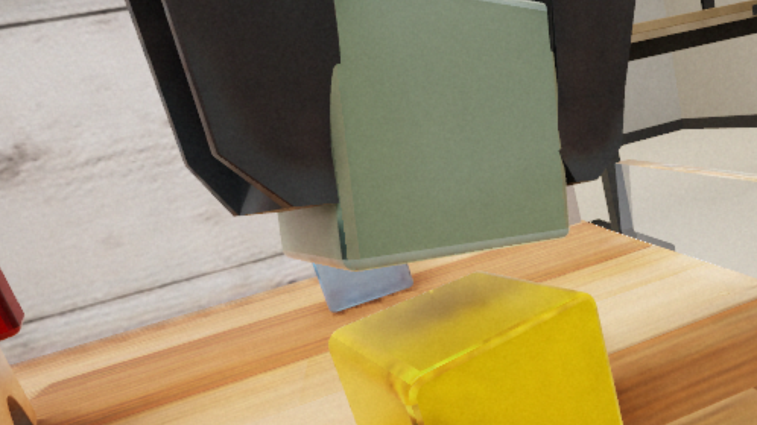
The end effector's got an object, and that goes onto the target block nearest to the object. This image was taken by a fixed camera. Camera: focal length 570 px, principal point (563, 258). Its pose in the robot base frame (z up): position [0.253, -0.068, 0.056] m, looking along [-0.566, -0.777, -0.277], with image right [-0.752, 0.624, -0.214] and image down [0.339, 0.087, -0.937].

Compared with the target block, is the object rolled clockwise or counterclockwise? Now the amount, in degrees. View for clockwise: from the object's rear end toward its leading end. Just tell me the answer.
0 deg
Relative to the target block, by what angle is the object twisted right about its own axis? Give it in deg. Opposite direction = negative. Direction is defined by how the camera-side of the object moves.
0
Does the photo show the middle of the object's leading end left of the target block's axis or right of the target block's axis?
Left
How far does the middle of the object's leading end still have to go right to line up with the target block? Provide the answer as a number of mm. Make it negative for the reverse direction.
1.6
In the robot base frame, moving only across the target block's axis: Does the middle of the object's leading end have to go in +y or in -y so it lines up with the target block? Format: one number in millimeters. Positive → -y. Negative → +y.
-0.3
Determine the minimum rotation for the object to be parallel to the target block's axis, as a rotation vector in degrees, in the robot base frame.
[-2, 12, 0]
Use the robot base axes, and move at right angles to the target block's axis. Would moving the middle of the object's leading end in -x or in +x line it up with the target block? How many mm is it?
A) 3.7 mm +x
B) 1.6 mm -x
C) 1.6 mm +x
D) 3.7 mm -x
B
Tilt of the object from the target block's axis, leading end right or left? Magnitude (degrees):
Left, 10 deg
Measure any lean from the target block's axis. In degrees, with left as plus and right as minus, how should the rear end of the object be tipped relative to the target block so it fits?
+10°
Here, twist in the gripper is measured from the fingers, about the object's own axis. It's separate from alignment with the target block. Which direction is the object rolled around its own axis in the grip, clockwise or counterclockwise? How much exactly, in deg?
Clockwise, 1 deg
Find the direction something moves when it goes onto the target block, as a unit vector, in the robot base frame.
[0.00, 0.00, -1.00]
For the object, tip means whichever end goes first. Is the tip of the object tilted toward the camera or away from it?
toward
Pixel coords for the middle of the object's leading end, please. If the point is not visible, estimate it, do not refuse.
(422, 250)
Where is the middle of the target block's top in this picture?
(453, 311)
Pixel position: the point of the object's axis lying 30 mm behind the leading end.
(399, 21)
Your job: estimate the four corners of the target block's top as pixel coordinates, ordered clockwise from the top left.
(324, 332), (482, 266), (593, 287), (405, 383)
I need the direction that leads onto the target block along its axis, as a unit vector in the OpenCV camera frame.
[0.21, 0.94, 0.28]
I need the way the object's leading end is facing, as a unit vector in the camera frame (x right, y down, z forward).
[0.07, 0.99, 0.12]
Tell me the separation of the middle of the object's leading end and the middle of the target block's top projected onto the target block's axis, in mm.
9.7 mm
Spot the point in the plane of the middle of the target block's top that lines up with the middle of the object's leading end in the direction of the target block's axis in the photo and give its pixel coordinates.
(442, 315)
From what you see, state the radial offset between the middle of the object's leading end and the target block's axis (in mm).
1.7 mm
